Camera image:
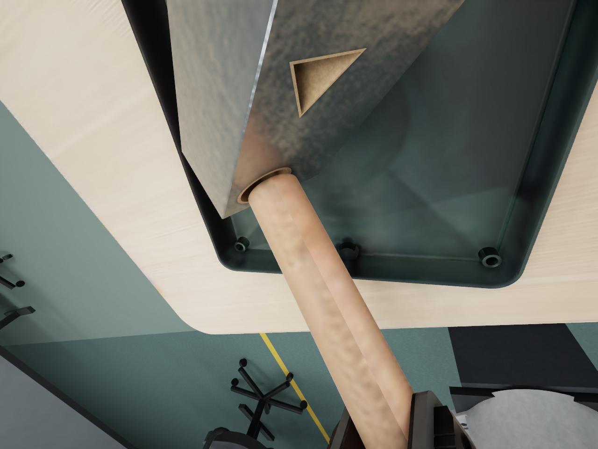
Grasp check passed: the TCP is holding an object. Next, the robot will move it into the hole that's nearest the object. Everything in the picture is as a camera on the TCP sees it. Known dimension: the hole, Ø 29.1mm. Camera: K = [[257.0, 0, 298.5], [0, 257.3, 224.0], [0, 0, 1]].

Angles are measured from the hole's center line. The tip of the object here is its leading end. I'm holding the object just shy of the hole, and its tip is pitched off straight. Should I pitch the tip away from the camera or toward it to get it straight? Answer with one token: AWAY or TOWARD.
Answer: TOWARD
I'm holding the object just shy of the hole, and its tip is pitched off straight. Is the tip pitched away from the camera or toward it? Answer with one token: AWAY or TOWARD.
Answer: AWAY
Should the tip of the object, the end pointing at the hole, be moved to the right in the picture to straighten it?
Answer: No
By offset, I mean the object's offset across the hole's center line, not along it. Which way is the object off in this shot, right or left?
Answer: It's off to the right.
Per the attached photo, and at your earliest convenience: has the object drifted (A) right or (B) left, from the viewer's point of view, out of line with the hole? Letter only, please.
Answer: A
